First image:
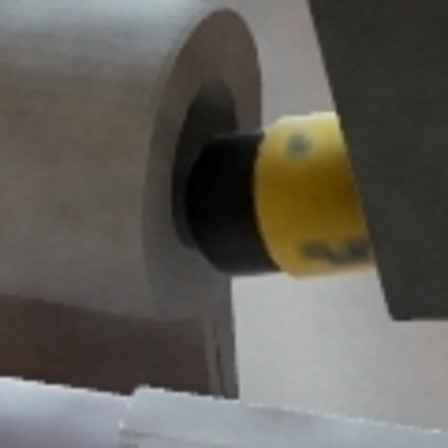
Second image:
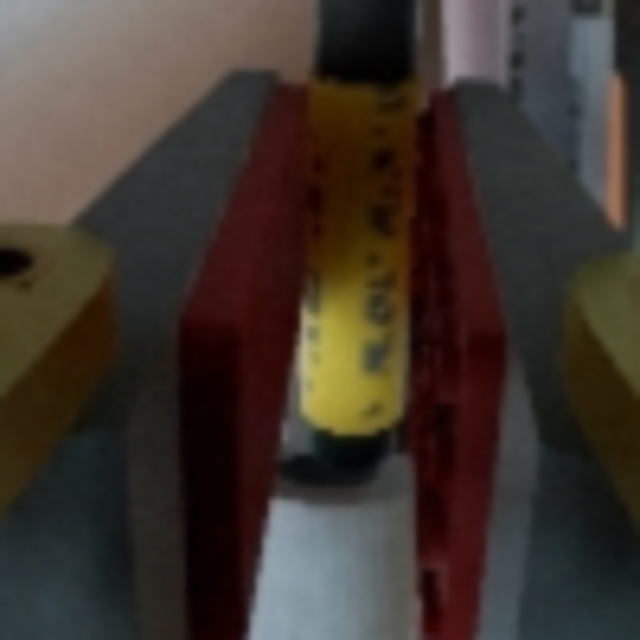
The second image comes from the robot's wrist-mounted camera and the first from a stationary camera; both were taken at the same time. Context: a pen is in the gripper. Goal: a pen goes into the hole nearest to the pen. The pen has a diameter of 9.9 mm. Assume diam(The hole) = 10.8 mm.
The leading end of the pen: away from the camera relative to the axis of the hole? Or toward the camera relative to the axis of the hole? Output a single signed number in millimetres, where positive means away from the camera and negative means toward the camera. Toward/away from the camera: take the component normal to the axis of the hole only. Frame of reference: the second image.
2

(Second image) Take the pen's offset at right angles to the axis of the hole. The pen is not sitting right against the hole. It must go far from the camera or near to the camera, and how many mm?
Near to the camera, by 2 mm.

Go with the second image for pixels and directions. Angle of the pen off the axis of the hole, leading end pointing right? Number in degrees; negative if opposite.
0.2

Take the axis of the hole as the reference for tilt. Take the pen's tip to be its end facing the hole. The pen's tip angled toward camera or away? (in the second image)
away

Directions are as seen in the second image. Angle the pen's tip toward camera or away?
toward

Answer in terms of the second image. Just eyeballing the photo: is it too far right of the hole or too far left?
It's too far right.
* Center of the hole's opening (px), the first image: [205, 163]
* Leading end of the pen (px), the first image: [211, 208]
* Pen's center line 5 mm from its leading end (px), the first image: [283, 199]
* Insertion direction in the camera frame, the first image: [-0.97, -0.13, 0.23]
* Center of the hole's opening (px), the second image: [326, 470]
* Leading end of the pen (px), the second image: [350, 453]
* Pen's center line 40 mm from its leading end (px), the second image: [364, 76]
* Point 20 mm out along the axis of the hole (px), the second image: [333, 277]
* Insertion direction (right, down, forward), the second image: [-0.04, 0.99, 0.17]
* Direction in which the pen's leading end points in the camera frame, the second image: [-0.04, 0.90, 0.43]
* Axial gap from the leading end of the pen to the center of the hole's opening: 1 mm
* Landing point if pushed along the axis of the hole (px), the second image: [349, 465]
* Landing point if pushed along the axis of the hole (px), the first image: [191, 205]

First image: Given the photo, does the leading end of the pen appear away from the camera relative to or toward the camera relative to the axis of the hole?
Toward

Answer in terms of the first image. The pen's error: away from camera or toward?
Toward the camera.
